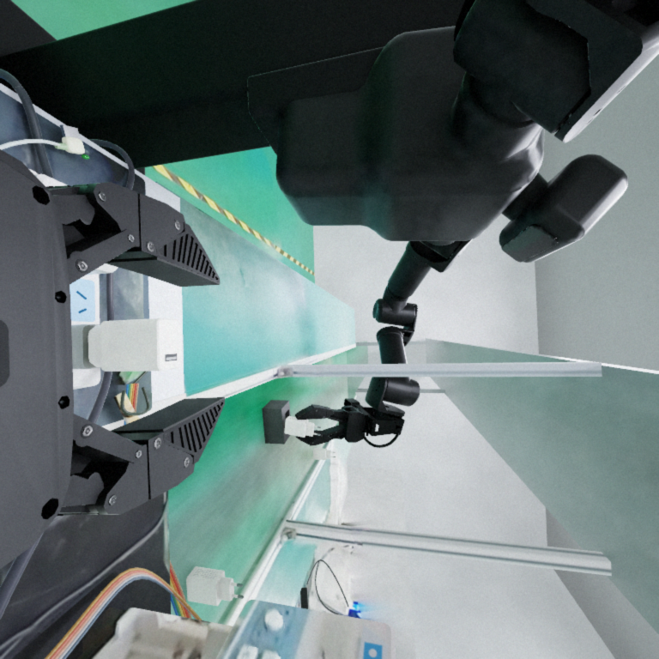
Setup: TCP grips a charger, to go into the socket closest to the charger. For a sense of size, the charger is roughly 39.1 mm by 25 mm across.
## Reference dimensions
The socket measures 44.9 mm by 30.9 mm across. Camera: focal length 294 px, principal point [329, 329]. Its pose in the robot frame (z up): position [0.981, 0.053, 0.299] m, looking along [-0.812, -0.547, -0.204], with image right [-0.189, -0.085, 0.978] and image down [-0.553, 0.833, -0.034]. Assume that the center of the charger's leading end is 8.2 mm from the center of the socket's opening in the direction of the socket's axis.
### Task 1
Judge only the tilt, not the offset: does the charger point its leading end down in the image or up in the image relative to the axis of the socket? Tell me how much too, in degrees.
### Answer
up, 8°
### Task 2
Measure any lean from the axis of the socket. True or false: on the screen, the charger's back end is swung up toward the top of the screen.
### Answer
False
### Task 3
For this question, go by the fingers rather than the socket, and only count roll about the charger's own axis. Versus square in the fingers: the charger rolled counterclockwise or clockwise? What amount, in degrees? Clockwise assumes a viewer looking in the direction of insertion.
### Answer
Unclear from this view: probably between 6° clockwise and 23° counterclockwise. I'd look again from closer, or from another side.
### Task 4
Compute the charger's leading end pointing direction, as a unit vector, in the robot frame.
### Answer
[0.07, -0.13, -0.99]
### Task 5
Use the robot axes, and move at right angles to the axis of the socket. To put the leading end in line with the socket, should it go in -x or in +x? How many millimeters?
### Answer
Hard to tell from this view: probably between 40.0 mm -x and 14.0 mm -x. I'd look again from closer, or from another side.
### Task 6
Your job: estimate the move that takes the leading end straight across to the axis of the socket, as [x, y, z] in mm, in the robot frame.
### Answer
[-24.3, -20.4, 0.0]
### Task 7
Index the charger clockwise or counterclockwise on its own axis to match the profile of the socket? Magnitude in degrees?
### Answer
Unclear from this view: probably between 6° clockwise and 23° counterclockwise. A closer look or another angle would help.
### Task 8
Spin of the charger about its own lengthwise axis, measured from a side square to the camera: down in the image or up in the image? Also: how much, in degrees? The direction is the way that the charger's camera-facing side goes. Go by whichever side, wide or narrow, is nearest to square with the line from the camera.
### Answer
Unclear from this view: probably between 8° down and 37° down. I'd look again from closer, or from another side.
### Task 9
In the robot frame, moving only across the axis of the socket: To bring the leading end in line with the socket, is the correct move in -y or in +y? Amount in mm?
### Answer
Can't tell exactly from this view: somewhere between 27.0 mm -y and 16.0 mm -y. I'd look again from closer, or from another side.
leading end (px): [286, 424]
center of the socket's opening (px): [287, 419]
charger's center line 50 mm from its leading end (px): [305, 428]
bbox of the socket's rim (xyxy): [285, 408, 290, 430]
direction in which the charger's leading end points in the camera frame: [-0.97, -0.11, 0.22]
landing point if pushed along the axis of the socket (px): [283, 424]
